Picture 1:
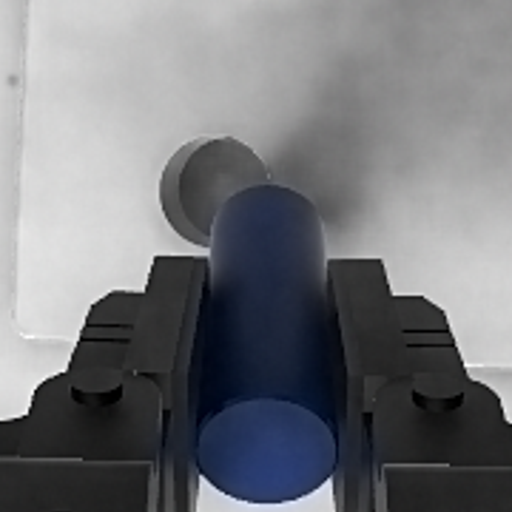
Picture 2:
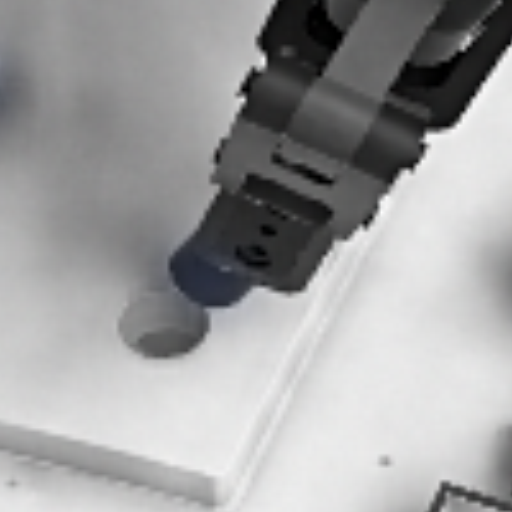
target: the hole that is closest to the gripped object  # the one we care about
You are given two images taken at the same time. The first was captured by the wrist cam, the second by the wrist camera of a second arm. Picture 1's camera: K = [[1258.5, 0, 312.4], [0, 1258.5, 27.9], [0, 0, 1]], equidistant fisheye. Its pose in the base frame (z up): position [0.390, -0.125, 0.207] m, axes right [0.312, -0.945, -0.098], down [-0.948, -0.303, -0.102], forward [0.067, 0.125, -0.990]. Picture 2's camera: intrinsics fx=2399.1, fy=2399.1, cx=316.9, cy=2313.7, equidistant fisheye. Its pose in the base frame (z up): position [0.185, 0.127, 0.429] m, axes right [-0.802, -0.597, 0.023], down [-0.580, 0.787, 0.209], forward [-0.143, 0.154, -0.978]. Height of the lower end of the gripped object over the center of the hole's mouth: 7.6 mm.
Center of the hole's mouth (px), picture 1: (215, 191)
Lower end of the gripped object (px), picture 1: (267, 233)
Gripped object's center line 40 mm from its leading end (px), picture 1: (266, 404)
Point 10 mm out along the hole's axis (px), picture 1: (202, 193)
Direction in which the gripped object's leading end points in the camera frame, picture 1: [-0.03, -0.35, 0.94]
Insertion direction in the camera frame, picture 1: [0.10, 0.10, 0.99]
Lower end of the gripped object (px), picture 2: (207, 276)
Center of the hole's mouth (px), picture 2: (163, 324)
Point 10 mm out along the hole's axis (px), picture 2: (161, 296)
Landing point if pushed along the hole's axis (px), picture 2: (208, 297)
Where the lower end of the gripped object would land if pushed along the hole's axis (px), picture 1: (274, 230)
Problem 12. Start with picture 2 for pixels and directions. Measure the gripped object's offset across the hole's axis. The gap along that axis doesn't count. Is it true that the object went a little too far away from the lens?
Yes
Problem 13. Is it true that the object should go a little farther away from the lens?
No
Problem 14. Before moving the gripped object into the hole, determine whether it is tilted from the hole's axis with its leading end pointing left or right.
Left
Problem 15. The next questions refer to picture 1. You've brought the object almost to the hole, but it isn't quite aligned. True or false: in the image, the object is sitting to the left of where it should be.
False
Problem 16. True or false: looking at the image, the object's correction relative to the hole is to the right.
False
